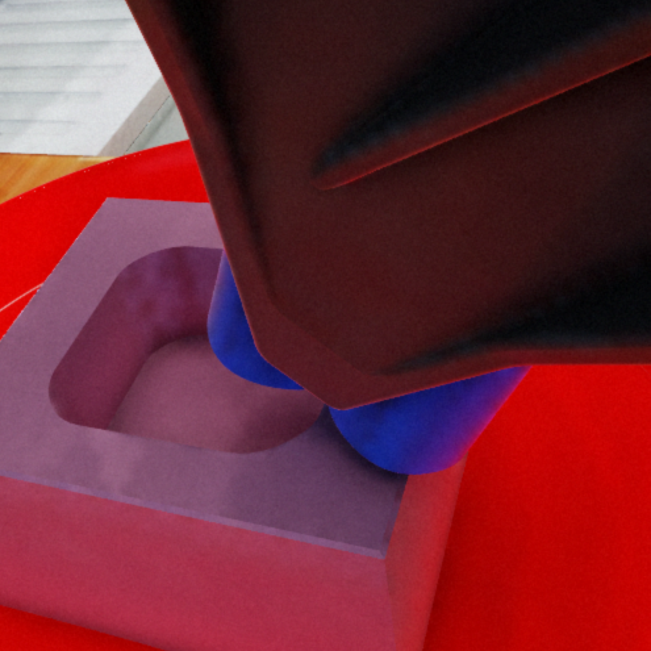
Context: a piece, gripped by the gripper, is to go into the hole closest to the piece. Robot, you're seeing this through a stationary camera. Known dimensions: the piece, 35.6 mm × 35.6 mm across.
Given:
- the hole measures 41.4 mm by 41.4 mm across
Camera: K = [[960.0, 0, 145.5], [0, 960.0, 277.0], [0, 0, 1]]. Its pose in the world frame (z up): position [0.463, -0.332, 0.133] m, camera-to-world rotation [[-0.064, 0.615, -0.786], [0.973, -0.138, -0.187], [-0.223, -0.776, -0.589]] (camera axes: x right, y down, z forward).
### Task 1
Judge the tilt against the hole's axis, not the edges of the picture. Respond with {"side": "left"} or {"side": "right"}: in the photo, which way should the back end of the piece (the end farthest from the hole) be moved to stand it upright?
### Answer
{"side": "left"}
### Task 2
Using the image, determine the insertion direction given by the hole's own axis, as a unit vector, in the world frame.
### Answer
[0.00, 0.00, -1.00]
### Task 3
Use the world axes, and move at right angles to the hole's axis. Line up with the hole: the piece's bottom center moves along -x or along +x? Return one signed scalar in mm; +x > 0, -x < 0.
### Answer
-12
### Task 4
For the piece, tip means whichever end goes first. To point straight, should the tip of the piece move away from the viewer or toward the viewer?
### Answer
toward
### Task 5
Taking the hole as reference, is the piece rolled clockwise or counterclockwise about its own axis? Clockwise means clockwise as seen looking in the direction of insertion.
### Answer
Clockwise
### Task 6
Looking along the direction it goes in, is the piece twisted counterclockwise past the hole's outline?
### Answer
No.
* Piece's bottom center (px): (370, 322)
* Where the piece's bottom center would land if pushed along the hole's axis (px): (376, 372)
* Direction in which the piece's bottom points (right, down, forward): [-0.08, 0.60, 0.80]
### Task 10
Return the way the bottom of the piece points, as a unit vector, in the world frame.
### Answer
[-0.25, -0.31, -0.92]
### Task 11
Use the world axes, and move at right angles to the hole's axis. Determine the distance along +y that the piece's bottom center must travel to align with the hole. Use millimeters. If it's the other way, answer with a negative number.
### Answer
-23
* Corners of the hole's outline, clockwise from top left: (140, 242), (379, 261), (300, 465), (23, 415)
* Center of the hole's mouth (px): (207, 335)
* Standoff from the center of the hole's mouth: 9 mm
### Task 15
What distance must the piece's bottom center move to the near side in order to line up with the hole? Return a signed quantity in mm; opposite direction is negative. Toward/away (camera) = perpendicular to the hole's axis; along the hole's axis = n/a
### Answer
-13
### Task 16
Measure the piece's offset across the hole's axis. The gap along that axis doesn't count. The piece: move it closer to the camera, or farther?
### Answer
Farther
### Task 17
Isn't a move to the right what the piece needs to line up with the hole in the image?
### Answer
No
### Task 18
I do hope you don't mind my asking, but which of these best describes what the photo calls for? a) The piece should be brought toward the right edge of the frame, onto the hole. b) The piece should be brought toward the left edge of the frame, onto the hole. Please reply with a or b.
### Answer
b
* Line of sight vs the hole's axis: 50°
